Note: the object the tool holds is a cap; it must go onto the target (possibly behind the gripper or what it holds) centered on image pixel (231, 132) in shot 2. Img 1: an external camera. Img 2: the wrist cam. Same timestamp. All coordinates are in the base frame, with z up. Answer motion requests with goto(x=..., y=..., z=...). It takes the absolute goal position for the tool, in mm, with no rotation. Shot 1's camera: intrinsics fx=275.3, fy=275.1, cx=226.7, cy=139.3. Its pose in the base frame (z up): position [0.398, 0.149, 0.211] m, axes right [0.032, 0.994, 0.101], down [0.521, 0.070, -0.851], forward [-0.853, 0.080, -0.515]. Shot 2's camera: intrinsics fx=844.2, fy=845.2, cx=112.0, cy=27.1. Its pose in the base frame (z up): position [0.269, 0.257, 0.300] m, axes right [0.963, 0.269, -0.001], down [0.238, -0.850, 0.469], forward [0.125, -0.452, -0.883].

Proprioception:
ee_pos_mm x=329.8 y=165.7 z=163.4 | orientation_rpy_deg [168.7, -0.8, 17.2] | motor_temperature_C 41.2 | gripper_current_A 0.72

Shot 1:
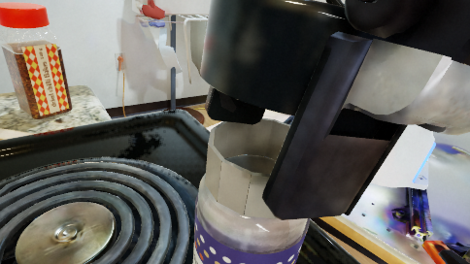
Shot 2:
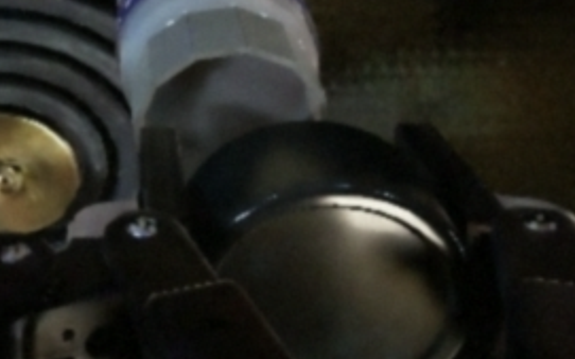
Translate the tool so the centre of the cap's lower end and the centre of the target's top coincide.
goto(x=319.5, y=166.9, z=140.0)

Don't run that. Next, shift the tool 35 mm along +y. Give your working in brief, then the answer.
Now at x=329.8 y=165.7 z=163.4
Move by x=0.0 y=35.0 z=0.0
x: 329.8 + 0.0 = 329.8
y: 165.7 + 35.0 = 200.7
z: 163.4 + 0.0 = 163.4
Answer: goto(x=329.8, y=200.7, z=163.4)
